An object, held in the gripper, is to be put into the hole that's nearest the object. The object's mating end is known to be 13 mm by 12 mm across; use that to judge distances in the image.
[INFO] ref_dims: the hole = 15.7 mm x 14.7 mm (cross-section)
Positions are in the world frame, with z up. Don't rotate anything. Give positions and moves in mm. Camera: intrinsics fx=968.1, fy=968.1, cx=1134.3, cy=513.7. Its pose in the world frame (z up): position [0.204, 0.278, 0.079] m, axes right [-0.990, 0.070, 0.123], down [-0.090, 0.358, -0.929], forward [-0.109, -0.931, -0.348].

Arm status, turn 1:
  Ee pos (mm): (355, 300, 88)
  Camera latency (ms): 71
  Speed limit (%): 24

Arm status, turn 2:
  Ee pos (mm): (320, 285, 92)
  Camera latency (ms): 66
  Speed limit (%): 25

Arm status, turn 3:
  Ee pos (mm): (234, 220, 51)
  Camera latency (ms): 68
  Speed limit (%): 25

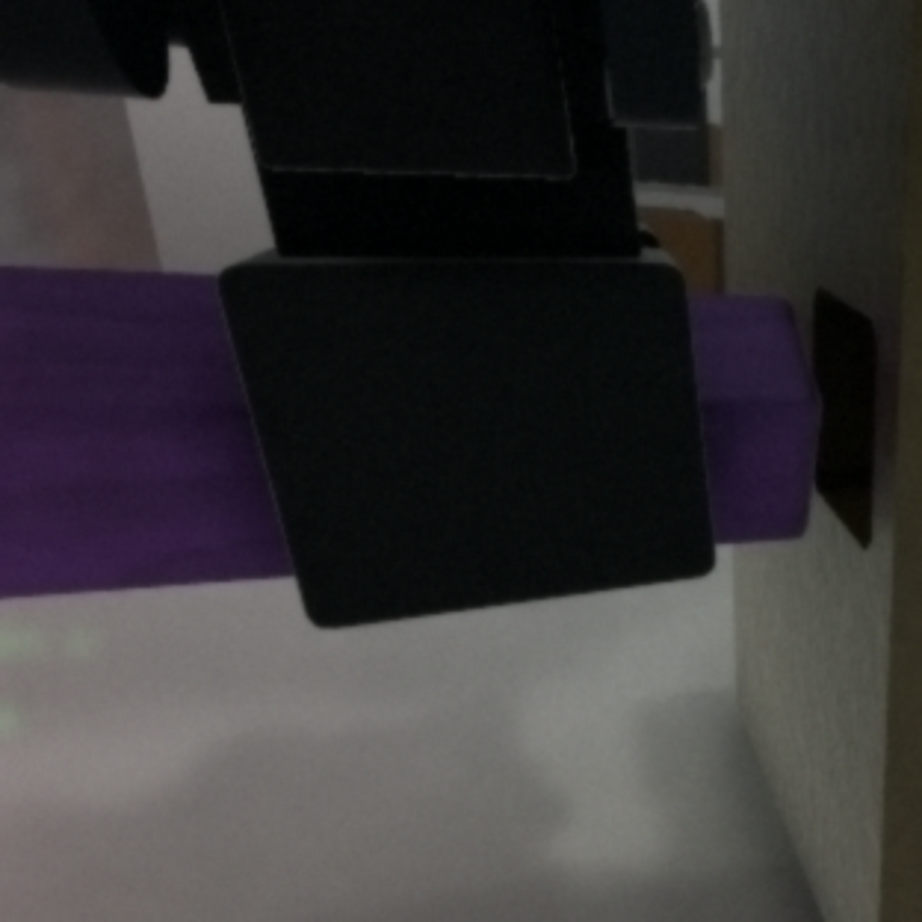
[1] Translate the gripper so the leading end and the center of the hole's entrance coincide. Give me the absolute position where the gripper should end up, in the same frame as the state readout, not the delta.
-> (232, 219, 51)
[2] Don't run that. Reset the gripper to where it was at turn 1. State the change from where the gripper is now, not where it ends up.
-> (121, 80, 37)
